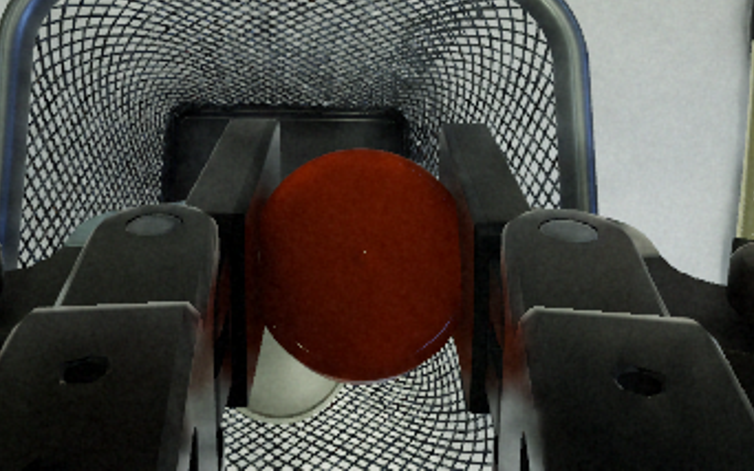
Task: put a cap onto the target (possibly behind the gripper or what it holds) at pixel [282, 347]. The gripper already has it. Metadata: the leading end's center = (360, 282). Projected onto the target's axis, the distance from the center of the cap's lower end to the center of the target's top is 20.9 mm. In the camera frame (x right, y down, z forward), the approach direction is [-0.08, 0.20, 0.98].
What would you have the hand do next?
Tilt the cap's tail end 5 degrees right and 12 degrees down in the image, pivoting on its leading end. Shift the cap 10.6 mm left and 11.9 mm down in the image. Then push it straight on.
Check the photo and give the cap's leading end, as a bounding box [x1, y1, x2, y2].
[265, 187, 455, 385]
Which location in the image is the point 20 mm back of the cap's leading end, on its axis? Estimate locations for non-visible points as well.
(361, 262)
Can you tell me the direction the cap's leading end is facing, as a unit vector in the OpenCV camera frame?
[0.02, 0.39, 0.92]
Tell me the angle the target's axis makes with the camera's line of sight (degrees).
9 degrees
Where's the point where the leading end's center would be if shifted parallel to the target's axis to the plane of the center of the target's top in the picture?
(346, 271)
